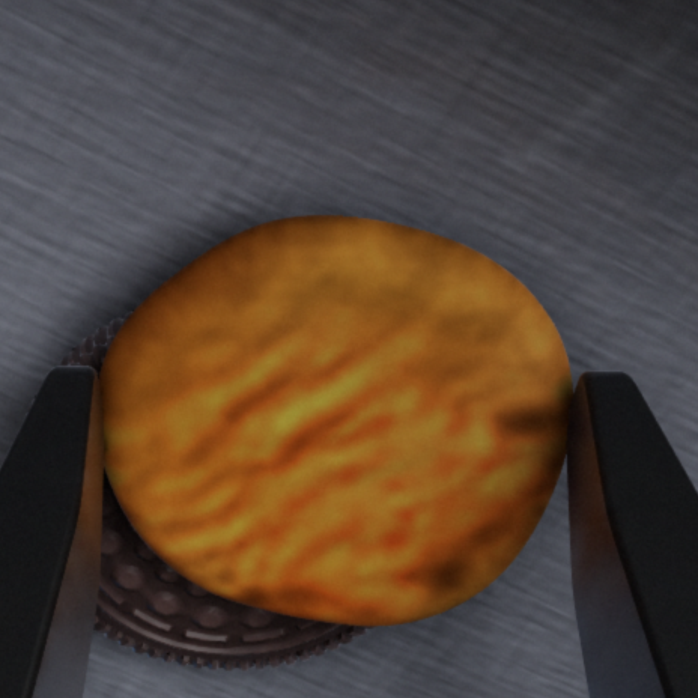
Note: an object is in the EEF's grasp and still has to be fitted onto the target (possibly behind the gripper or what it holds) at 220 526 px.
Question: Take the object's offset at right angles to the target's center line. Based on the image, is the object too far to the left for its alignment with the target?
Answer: No

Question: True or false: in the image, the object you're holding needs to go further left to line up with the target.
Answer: True

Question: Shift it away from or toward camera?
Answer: Away

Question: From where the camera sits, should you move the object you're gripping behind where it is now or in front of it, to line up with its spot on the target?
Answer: Behind
